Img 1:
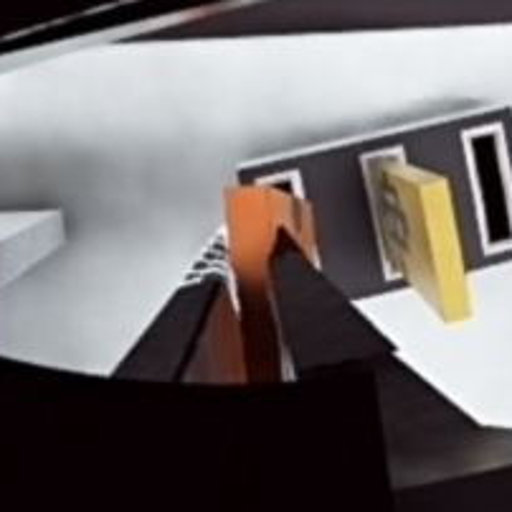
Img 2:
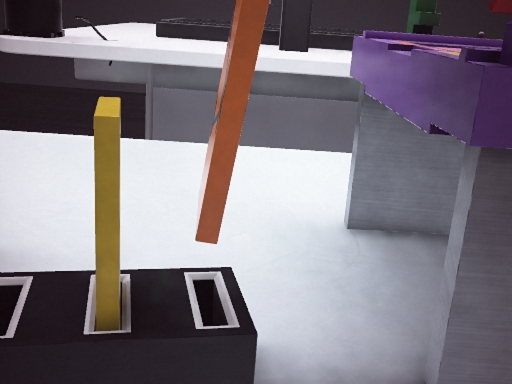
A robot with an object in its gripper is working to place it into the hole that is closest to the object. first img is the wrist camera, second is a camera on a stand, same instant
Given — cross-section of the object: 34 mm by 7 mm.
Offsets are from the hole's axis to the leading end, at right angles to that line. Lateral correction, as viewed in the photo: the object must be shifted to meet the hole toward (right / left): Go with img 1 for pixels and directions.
Left
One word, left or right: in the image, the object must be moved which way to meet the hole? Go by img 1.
left
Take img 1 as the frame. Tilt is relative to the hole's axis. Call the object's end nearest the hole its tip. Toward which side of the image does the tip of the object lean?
Right
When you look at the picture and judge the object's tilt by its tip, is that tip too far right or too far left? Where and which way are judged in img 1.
The tip is too far right.
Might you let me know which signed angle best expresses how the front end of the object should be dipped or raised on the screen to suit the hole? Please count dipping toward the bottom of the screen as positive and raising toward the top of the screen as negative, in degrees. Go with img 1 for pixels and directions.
-9°
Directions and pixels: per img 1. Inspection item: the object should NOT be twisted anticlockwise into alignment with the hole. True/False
False
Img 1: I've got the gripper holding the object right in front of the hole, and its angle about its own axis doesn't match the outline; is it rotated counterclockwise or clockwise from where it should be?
It's rotated 7° clockwise from where it should be.
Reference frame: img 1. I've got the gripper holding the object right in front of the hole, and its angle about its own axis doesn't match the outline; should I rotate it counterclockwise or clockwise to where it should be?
Rotate it 7° counterclockwise.
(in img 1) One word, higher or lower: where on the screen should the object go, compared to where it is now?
higher
